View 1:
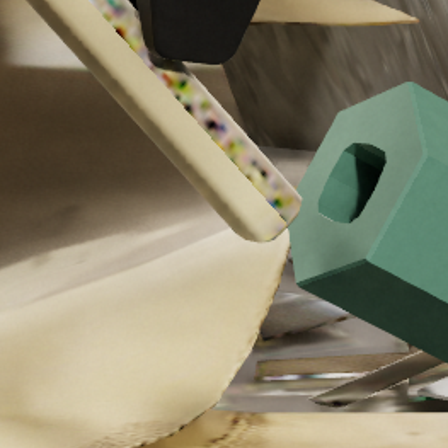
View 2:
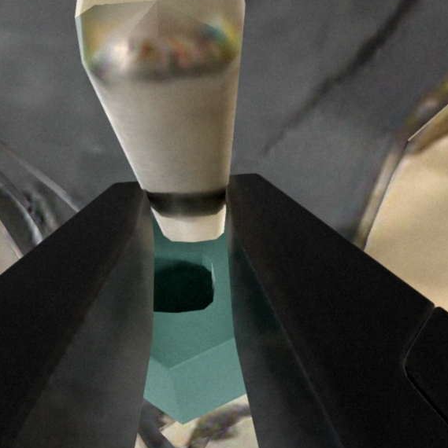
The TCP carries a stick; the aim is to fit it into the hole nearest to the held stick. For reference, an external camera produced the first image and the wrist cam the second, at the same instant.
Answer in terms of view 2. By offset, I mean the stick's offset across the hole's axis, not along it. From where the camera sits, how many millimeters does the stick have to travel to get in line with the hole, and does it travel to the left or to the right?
4.0 mm, to the left
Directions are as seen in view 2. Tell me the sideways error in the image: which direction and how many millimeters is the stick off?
Right, 4.0 mm
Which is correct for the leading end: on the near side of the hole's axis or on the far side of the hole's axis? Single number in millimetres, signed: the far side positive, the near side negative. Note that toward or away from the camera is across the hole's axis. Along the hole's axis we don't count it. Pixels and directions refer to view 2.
+9.0
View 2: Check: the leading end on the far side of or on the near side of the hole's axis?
Far side
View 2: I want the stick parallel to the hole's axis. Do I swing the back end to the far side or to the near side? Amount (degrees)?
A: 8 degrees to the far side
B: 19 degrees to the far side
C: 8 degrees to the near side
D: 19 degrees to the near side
B
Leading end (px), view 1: [274, 222]
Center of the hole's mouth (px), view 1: [351, 182]
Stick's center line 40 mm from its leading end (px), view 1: [84, 9]
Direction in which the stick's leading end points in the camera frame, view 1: [0.65, 0.69, 0.31]
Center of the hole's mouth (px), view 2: [176, 281]
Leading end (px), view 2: [193, 217]
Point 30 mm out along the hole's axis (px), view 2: [162, 187]
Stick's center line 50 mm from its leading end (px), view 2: [176, 115]
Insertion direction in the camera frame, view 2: [0.10, 0.46, 0.88]
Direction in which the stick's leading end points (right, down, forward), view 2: [0.10, 0.14, 0.98]
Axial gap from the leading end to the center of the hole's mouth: 5.8 mm
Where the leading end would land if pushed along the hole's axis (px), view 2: [194, 233]
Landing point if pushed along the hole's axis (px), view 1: [309, 241]
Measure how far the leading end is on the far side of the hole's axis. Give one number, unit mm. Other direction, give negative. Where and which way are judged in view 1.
+2.6
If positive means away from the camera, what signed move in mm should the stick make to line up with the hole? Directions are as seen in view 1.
-2.6 mm
